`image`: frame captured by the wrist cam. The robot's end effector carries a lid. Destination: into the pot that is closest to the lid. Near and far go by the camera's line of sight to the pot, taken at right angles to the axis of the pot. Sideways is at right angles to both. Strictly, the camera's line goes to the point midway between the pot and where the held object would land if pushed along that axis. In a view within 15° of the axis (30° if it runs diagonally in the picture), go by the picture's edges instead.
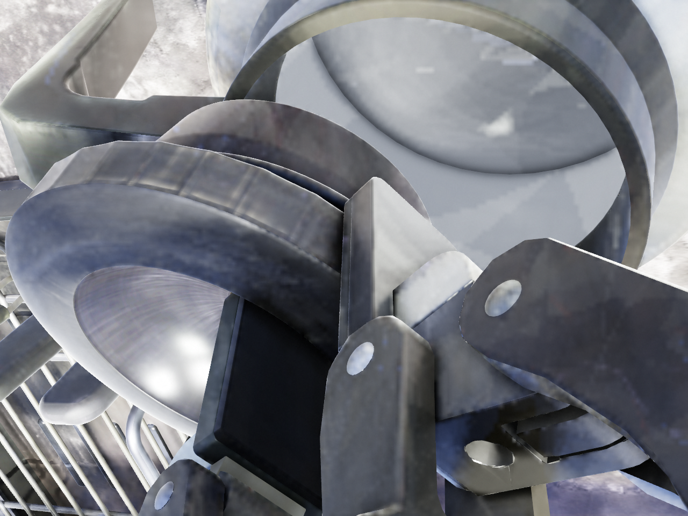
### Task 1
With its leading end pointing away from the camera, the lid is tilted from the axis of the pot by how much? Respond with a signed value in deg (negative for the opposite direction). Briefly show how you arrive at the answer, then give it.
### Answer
If it were straight, the lid would be seen about 40° from end-on
It's seen about 53° from end-on
Its back end leans 53 - 40 = 13° away from the camera, so its leading end points towards the camera
So: -13
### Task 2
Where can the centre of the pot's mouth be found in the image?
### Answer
(415, 215)
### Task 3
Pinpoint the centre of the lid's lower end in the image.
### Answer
(296, 214)
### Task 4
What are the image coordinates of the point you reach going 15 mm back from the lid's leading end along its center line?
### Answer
(269, 264)
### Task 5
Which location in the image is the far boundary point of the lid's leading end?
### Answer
(269, 285)
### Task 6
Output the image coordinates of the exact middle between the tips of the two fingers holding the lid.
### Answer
(341, 269)
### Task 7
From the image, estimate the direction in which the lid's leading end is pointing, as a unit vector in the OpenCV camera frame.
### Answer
[0.34, -0.74, 0.58]
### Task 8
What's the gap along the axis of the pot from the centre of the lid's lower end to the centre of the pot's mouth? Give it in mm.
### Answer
9.9 mm
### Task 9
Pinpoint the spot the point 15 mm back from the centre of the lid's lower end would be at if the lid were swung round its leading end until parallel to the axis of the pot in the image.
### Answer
(273, 254)
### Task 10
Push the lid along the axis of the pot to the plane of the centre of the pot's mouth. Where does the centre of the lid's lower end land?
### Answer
(310, 190)
